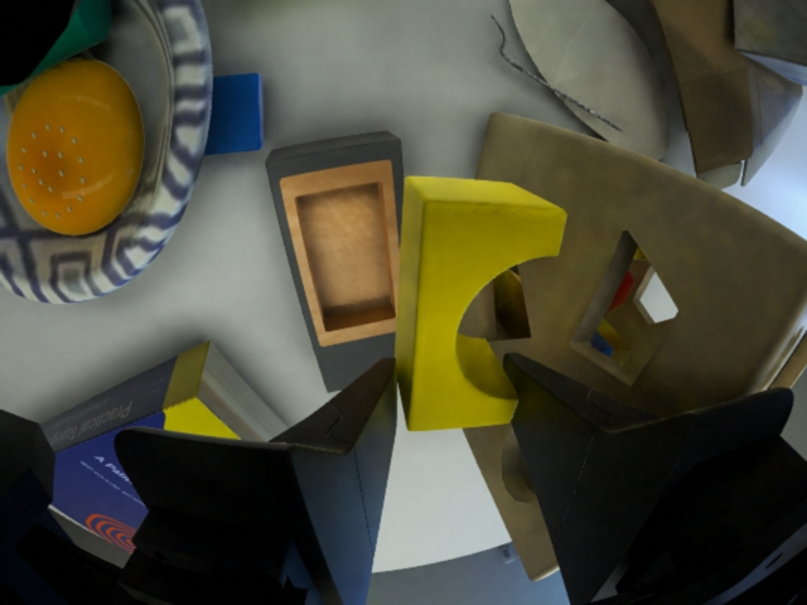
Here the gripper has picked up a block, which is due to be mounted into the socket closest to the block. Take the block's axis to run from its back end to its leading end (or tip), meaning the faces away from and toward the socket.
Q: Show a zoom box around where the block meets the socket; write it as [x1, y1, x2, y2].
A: [190, 60, 570, 440]
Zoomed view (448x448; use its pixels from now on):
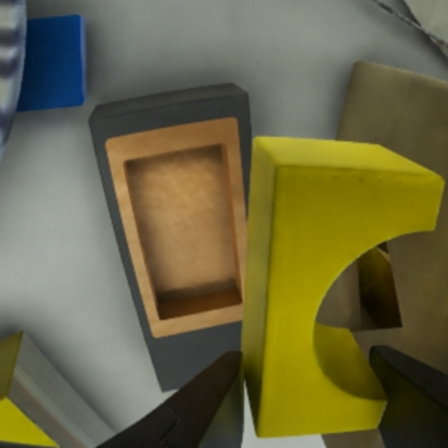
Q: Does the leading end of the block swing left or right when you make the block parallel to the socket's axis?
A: Left
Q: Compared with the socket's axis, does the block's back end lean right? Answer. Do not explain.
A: No
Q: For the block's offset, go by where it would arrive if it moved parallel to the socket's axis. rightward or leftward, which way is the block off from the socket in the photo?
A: rightward
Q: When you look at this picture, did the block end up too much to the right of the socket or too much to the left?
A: right
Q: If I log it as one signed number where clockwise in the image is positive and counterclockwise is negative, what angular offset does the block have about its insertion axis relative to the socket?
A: 8°
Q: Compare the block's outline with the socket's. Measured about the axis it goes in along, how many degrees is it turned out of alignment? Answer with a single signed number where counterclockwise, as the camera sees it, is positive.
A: -8 degrees
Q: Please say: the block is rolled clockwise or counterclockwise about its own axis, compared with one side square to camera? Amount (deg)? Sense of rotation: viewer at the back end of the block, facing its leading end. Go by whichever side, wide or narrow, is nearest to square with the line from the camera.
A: Clockwise, 31°
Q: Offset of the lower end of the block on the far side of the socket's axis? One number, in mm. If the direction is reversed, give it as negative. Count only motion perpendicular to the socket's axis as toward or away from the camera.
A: -5.4
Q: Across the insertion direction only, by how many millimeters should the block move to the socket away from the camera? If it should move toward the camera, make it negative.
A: +5.4 mm
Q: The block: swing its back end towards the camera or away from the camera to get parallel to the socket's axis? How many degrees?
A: Away, 7°
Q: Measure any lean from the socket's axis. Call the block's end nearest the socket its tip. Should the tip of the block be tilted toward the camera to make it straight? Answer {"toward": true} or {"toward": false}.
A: {"toward": true}
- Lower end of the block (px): x=305, y=261
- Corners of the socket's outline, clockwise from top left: x=121, y=161, x=226, y=142, x=243, y=303, x=159, y=321
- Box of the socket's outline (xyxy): [121, 142, 243, 321]
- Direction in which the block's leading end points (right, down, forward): [-0.12, -0.49, 0.86]
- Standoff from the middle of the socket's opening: 44.4 mm
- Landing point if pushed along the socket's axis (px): x=259, y=193
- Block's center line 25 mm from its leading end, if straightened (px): x=346, y=324
